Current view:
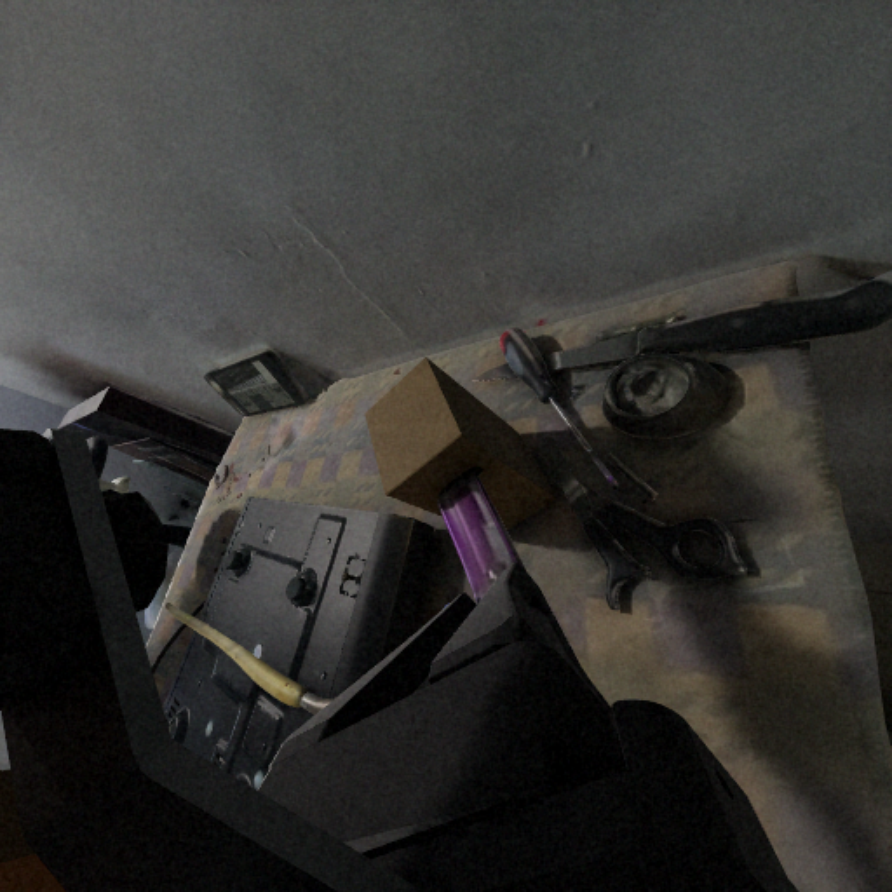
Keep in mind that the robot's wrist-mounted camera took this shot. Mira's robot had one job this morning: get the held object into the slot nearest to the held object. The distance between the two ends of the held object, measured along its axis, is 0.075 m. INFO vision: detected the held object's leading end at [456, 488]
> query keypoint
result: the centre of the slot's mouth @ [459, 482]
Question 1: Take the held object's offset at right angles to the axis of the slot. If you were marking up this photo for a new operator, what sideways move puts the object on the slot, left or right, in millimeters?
Right, 2 mm
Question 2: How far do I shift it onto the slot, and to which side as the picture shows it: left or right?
2 mm to the right
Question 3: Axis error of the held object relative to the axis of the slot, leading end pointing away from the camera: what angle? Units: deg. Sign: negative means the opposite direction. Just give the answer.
-5.2
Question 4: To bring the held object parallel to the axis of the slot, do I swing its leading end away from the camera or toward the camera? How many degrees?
5.2° away
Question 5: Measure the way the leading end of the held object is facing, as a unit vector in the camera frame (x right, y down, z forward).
[-0.34, -0.76, 0.56]
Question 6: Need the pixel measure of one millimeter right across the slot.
2.2
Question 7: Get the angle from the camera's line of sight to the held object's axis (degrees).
62.7
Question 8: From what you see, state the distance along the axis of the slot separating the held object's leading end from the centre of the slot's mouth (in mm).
4
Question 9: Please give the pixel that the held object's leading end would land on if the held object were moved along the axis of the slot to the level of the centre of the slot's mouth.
[453, 482]
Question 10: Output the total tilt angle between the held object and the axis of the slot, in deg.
5.3
